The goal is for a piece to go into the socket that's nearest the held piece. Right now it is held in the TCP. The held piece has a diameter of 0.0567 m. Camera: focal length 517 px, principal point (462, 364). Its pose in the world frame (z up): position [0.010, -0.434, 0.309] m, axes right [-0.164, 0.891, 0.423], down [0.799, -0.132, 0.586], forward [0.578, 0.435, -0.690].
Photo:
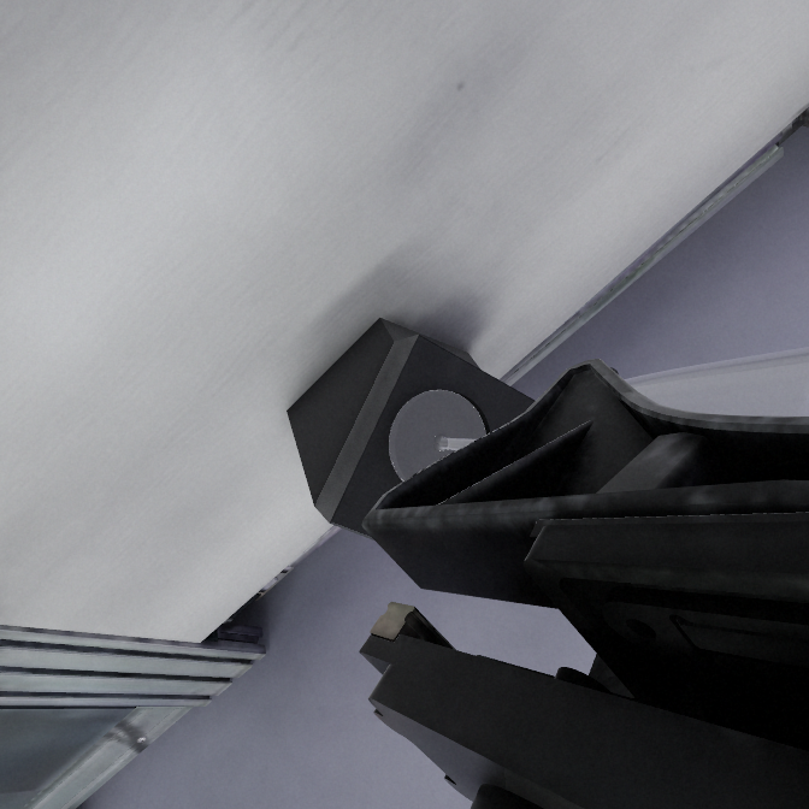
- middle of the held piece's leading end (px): (439, 442)
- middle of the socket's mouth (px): (445, 442)
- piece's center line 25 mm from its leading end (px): (458, 444)
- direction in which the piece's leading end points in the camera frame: [-0.43, 0.10, 0.90]
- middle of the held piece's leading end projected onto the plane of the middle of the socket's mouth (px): (436, 442)
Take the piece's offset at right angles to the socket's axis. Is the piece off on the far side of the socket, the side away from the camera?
No
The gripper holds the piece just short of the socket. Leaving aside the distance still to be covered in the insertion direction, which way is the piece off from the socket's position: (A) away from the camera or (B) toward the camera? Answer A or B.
B
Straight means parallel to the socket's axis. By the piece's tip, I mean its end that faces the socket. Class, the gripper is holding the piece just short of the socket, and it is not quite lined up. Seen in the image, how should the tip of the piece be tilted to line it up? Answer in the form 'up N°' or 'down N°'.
up 3°
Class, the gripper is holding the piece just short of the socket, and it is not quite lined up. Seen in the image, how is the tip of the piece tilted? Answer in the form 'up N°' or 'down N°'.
down 3°
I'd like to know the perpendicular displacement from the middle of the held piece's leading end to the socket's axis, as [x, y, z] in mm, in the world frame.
[1.2, 5.0, 1.0]
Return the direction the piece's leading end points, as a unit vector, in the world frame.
[0.67, -0.01, -0.74]
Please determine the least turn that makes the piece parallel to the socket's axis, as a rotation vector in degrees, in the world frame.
[0, 3, 0]
